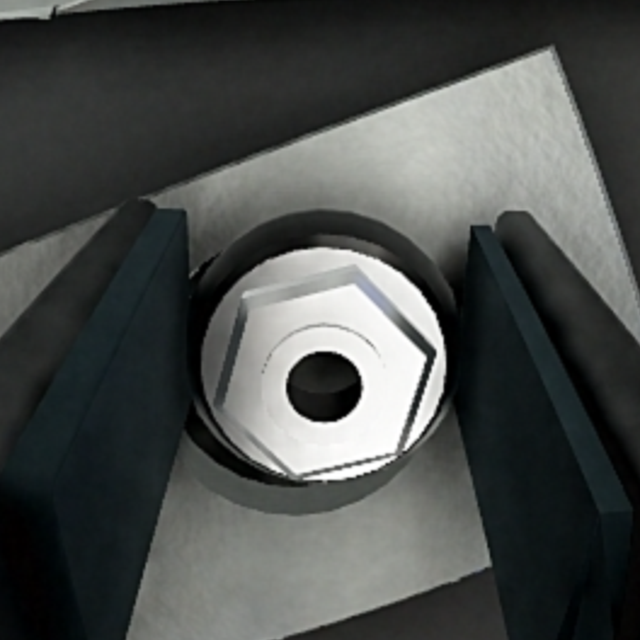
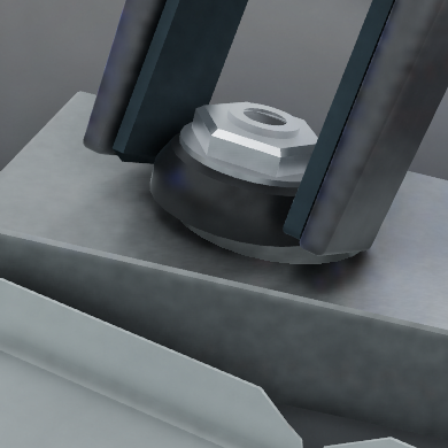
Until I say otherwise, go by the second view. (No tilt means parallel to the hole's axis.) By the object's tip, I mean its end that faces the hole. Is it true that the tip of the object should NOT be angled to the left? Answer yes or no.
yes
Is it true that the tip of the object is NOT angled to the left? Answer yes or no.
no
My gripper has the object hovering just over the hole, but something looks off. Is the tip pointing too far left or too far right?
Too far left.
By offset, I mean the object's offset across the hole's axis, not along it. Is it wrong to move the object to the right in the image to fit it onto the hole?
No
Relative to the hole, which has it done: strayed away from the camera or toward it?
toward
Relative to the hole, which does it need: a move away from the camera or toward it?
away
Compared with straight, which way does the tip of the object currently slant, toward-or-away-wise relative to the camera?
Toward the camera
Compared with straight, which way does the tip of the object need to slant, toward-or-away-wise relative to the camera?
Away from the camera
